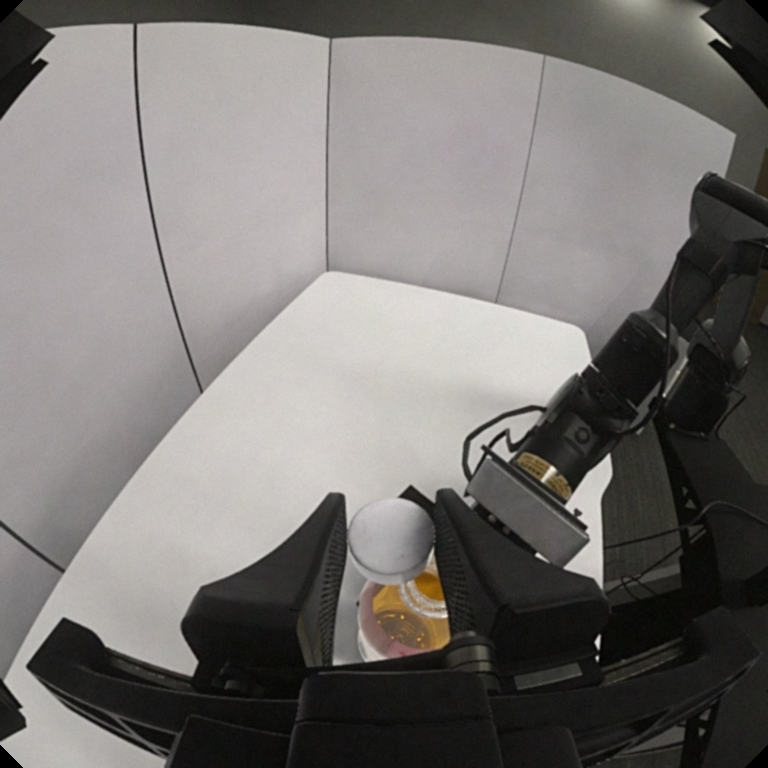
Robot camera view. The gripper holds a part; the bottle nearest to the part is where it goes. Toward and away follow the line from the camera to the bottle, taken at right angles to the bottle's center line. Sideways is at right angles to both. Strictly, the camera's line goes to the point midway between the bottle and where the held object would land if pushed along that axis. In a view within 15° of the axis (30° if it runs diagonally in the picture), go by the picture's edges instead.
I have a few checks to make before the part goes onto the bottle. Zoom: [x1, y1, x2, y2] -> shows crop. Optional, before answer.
[240, 360, 540, 660]
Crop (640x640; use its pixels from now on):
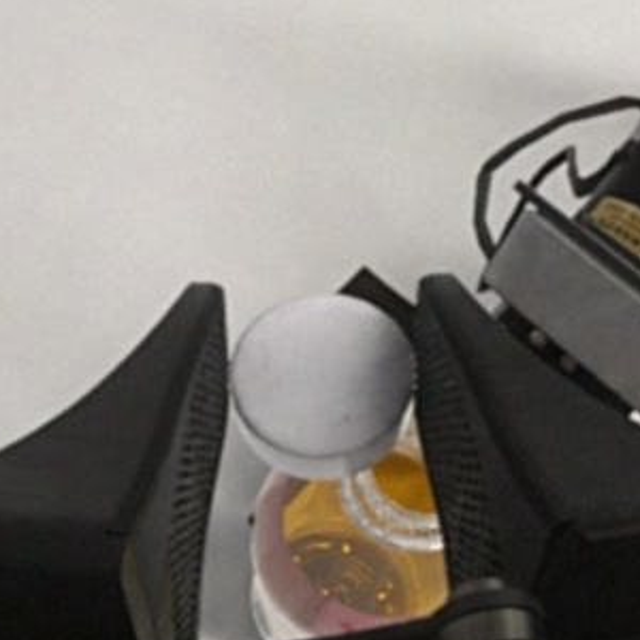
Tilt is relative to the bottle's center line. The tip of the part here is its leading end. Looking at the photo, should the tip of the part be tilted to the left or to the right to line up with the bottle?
To the left.
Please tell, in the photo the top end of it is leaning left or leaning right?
left
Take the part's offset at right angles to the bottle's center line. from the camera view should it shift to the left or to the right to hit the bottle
to the right
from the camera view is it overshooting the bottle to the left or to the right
to the left
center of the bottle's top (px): x=427, y=459
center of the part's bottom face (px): x=323, y=399
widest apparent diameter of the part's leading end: 175 px
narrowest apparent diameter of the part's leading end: 154 px
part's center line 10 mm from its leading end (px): x=322, y=375
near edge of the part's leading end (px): x=288, y=475
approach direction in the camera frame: [-0.06, 0.74, 0.67]
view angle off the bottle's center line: 21°
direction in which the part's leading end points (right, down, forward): [0.04, 0.76, 0.65]
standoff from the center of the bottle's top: 11.4 mm
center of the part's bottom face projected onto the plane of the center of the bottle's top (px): x=318, y=422
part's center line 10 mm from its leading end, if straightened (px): x=328, y=377
